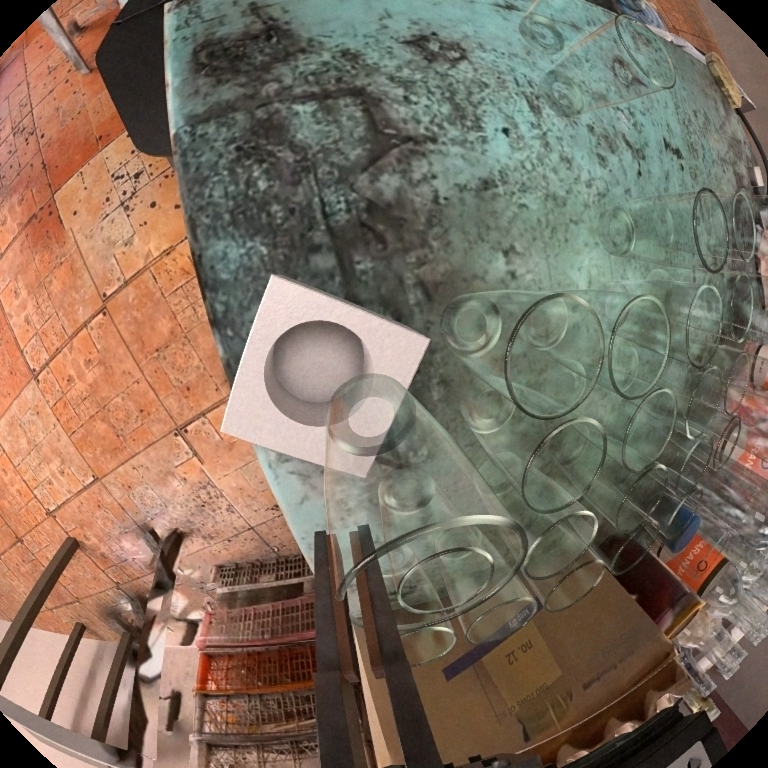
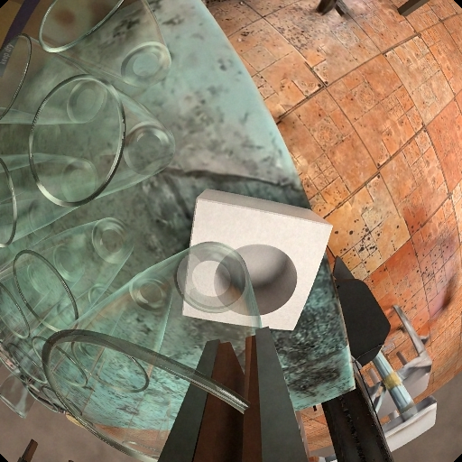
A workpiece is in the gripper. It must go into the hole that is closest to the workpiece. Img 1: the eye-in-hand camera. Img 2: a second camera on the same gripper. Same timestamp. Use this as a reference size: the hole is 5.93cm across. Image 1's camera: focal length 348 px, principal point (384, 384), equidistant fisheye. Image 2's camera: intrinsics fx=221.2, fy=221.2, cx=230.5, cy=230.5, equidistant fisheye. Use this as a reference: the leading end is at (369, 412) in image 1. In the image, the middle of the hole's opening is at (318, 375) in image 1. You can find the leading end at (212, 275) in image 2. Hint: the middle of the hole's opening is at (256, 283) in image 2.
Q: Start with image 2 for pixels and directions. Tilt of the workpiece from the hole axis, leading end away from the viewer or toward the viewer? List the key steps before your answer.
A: Leading end at (212, 275)
50 mm back along its center line: (192, 317)
If it were straight, that would be at (202, 329)
The difference has a component of 10.8 px toward the viewer
At about 1.69 px/mm, that's 10.8 / 1.69 = 6.4 mm
Its back end leans asin(6.4 / 50) = 7° that way, so its leading end points away from the viewer
=> away

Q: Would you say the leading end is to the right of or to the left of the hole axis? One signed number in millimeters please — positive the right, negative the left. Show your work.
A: Leading end at (212, 275), hole at (256, 283)
Gap along the axis ≈ 10.7 mm
Pushed straight in, it lands at (214, 268)
Its miss has a component of 42.0 px to the left
Scale that way ≈ 1.45 px/mm
Offset = 42.0 / 1.45 = 29.0 mm
=> -29.0

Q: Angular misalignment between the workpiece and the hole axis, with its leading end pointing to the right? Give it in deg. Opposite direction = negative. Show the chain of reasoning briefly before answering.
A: Leading end at (212, 275)
50 mm back along its center line: (192, 317)
If it were straight, that would be at (202, 329)
The difference has a component of 8.7 px to the left
At about 2.26 px/mm, that's 8.7 / 2.26 = 3.8 mm
Its back end leans asin(3.8 / 50) = 4° that way, so its leading end points to the right
=> 4

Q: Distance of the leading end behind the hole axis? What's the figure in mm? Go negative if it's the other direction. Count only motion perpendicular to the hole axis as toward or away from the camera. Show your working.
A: Image 2: leading end at (212, 275), hole at (256, 283)
Image 1: leading end at (369, 412), hole at (318, 375)
Let g be the gap along the axis, d the offset away from image 2's camera, and s the offset to the right in image 2
s ≈ -28.9 mm
In image 2 it looks -9.1 mm out along the axis: 0.52 g + 0.84 d + 0.15 s = -9.1
In image 1 it looks 20.0 mm out along the axis: 0.28 g - 0.94 d - 0.19 s = 20.0
Solving: g = 10.6 mm, d = -12.3 mm
=> -12.3
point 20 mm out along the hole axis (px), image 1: (319, 387)
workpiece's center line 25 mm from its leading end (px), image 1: (379, 438)
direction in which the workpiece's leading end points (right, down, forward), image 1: [-0.23, -0.43, 0.87]
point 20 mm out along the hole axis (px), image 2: (258, 299)
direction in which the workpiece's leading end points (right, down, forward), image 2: [0.10, -0.18, 0.98]
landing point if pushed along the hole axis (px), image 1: (366, 405)

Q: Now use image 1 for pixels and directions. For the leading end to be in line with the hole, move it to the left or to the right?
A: left

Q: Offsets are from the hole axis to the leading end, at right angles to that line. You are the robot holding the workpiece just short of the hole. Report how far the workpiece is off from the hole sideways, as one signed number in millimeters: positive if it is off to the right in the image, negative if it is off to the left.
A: +21.6 mm
